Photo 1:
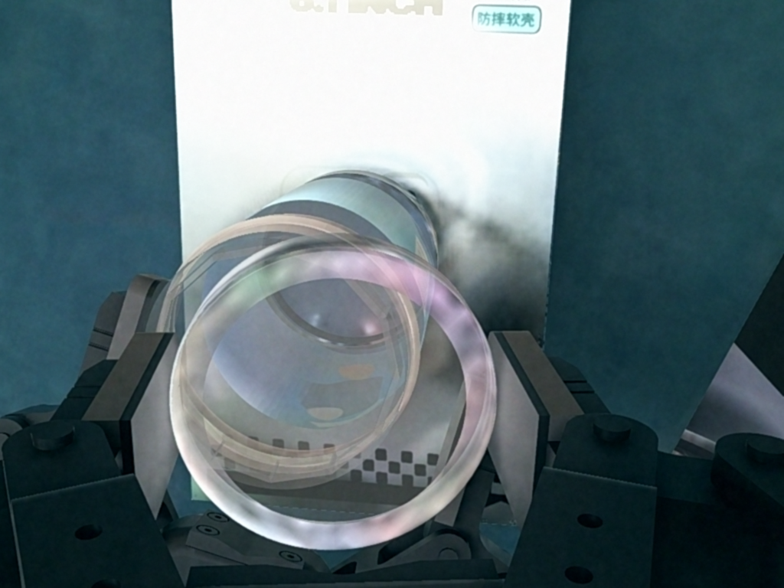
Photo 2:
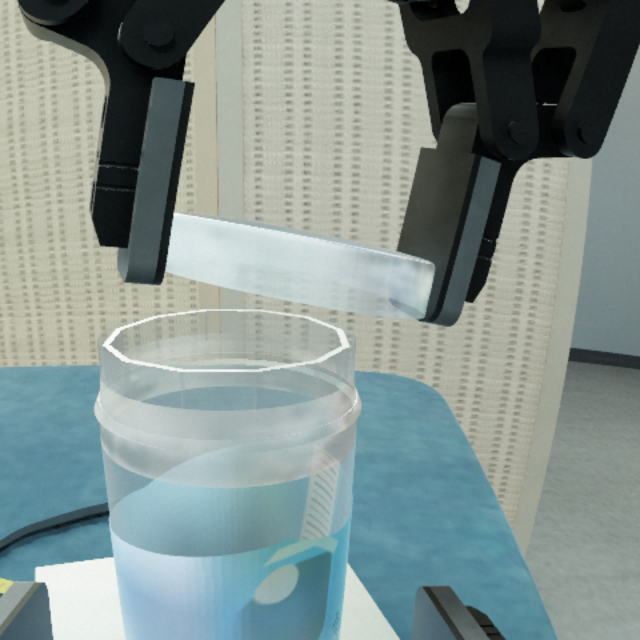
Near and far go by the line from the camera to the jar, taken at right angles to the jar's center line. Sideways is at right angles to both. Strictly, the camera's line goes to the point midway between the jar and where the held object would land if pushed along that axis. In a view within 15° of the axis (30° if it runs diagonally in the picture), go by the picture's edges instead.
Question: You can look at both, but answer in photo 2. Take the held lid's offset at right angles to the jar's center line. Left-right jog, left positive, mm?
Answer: 13 mm
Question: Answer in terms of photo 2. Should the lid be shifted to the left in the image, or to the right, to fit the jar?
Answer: It should be shifted to the left.
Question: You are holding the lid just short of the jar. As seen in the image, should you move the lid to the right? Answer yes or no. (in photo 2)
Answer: No
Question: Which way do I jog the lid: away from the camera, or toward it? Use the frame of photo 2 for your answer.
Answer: toward
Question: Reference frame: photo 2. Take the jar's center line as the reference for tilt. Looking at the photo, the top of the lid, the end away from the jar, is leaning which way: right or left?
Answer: right
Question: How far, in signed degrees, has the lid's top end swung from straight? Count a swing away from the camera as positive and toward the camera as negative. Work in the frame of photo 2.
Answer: +4°
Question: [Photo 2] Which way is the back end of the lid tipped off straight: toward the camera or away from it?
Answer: The back end is tipped away from the camera.
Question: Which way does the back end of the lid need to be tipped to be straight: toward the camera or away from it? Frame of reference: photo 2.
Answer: The back end needs to be tipped toward the camera.
